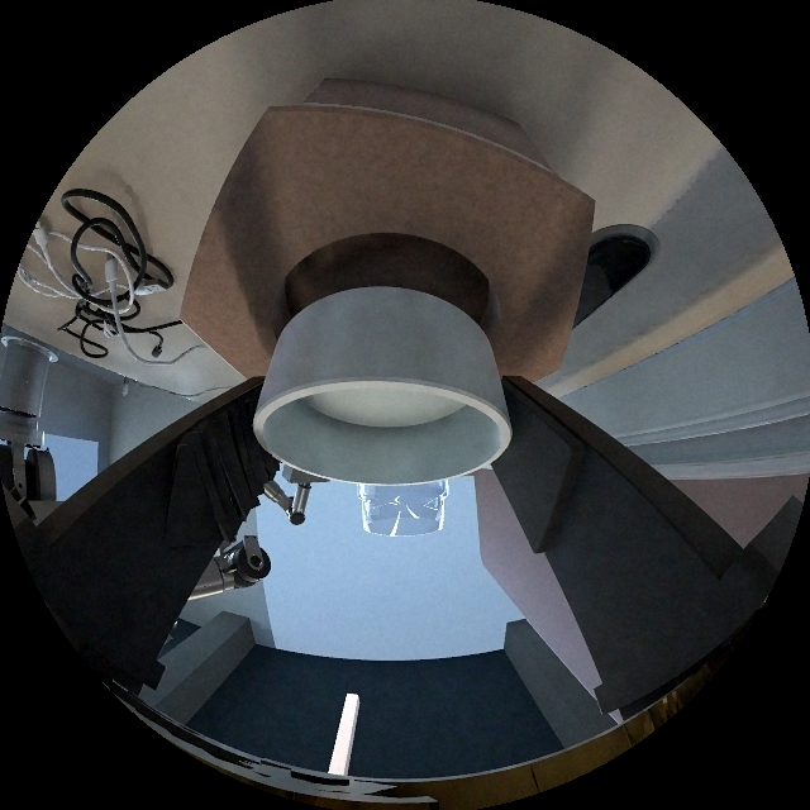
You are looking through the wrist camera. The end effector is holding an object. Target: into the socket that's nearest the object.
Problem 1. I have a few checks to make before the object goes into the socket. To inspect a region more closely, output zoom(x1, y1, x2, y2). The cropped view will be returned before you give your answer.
zoom(130, 70, 560, 500)
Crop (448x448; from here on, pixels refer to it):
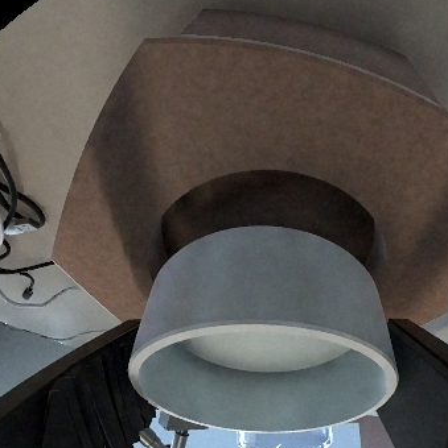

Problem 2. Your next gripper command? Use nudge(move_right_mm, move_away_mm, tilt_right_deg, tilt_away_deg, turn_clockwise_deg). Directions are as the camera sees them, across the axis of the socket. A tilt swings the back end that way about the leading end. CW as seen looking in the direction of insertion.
nudge(0.4, -7.5, 1, 1, 0)

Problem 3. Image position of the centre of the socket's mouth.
(266,279)

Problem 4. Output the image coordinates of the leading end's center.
(264,315)

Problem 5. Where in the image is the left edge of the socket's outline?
(152,280)

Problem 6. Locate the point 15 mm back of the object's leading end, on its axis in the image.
(262,359)

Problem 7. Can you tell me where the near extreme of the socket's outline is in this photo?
(270,169)

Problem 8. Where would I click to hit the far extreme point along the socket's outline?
(265,341)

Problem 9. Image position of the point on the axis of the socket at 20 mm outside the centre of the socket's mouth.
(265,335)

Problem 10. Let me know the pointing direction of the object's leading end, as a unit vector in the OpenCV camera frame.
[-0.01, -0.86, 0.51]

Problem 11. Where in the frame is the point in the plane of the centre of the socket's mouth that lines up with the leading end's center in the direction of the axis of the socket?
(265,295)

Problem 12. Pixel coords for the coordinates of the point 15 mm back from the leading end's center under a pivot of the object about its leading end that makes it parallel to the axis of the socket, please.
(263,359)
